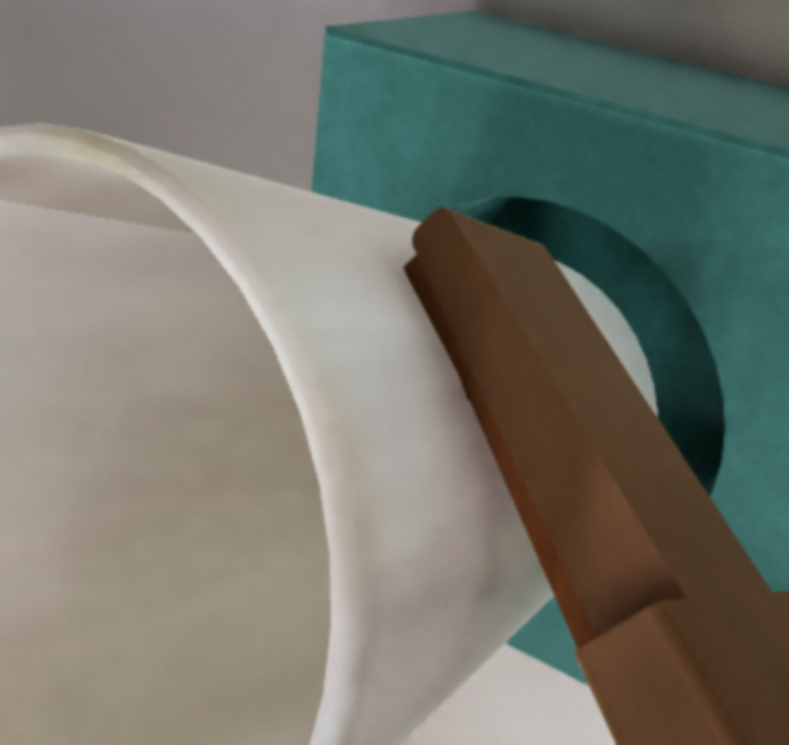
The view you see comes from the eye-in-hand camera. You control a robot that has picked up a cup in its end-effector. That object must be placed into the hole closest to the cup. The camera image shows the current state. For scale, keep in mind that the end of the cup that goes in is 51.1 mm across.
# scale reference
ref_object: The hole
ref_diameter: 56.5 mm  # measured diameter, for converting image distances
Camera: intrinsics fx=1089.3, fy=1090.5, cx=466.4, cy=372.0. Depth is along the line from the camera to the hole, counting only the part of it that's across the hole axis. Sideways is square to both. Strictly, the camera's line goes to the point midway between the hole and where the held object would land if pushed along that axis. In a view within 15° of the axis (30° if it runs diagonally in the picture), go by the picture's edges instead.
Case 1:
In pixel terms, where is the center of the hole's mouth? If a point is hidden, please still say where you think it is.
(526, 398)
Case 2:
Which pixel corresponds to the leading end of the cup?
(506, 413)
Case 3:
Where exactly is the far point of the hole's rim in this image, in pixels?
(405, 487)
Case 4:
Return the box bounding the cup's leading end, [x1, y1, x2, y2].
[372, 250, 660, 574]
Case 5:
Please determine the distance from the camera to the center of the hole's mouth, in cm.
15.2 cm
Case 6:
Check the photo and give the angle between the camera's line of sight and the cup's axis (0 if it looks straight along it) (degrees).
29
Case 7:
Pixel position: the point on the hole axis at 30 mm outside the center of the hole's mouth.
(408, 485)
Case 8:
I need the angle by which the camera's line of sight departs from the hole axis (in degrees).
35
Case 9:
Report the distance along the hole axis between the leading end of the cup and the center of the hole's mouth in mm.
5.9 mm
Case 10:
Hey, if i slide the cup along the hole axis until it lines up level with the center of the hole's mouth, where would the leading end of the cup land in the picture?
(526, 399)
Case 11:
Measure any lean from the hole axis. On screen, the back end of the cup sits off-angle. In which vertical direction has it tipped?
Up
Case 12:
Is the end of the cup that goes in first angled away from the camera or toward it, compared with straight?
away
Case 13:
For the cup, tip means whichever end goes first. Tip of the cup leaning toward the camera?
No
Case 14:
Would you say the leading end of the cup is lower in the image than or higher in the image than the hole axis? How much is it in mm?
0.0 mm
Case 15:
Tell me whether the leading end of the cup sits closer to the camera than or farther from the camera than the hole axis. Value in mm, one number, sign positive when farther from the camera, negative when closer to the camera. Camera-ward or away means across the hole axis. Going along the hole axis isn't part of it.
0.0
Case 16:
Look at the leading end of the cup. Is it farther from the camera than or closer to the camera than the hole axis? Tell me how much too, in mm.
0.0 mm
